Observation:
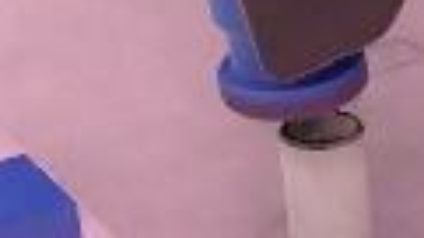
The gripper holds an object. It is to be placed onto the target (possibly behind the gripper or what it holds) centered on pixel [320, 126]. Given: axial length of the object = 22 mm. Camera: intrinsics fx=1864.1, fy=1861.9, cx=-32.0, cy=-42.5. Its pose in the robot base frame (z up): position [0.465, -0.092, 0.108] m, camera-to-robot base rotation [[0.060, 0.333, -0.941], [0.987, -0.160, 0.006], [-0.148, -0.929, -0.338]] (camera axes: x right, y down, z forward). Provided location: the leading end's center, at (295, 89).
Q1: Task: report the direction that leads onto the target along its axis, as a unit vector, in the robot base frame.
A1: [0.00, 0.00, -1.00]
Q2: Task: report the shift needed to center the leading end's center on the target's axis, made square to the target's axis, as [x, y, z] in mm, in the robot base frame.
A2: [-0.5, 2.2, 0.0]
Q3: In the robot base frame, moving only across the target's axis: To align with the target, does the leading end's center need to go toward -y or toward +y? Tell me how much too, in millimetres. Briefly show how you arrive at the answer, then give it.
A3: Move to the right ≈ 2.1 mm, along [0.19, 0.98, 0.00]
Move further from the camera ≈ 0.9 mm, along [-0.98, 0.19, 0.00]
y: 2.1 × 0.98 + 0.9 × 0.19 = 2.2 mm
=> 2.2 mm +y
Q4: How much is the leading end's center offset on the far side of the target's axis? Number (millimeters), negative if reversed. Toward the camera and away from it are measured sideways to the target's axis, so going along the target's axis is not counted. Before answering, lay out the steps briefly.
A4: Leading end at (295, 89), target at (320, 126)
Gap along the axis ≈ 4.6 mm
Pushed straight on, it lands at (299, 132)
Its miss has a component of 4.2 px nearer to the camera
Scale that way ≈ 4.47 px/mm
Offset = 4.2 / 4.47 = 0.9 mm
=> -0.9
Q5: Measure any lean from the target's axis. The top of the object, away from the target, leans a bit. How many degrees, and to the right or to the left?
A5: 4° to the left
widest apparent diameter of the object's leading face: 149 px
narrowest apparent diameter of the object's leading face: 64 px
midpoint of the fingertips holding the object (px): (303, 27)
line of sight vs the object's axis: 64°
